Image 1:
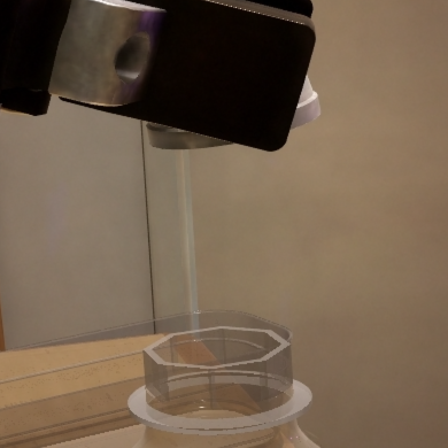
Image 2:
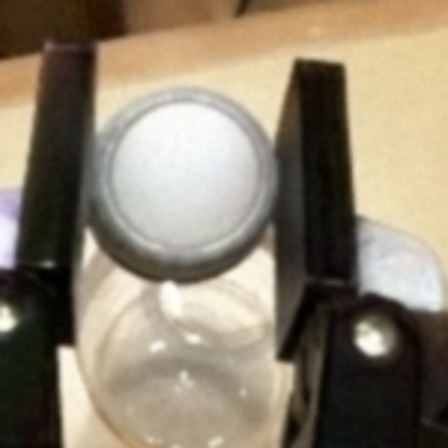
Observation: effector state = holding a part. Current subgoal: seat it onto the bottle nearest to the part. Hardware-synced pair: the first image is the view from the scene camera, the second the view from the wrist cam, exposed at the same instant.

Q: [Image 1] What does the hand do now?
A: Tilt the part's back end 8° to the right, pivoting on its leading end. Move the part 5.3 mm to the left and 10.1 mm nearer to the camera. Then guide it straight on.
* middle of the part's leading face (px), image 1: x=234, y=128
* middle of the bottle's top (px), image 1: x=216, y=346
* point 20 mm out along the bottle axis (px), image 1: x=209, y=231
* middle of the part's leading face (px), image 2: x=180, y=187
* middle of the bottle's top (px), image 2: x=227, y=274
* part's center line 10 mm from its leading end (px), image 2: x=184, y=176
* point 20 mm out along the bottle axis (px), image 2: x=237, y=248
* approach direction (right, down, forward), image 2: [-0.05, 0.36, 0.93]
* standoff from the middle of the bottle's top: 35.5 mm
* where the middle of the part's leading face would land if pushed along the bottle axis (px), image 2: x=173, y=245
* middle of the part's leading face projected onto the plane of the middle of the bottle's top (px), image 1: x=245, y=328
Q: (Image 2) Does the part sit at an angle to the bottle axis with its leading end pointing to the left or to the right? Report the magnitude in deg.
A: left, 1°
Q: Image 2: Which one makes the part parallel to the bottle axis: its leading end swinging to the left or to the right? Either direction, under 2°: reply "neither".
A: neither
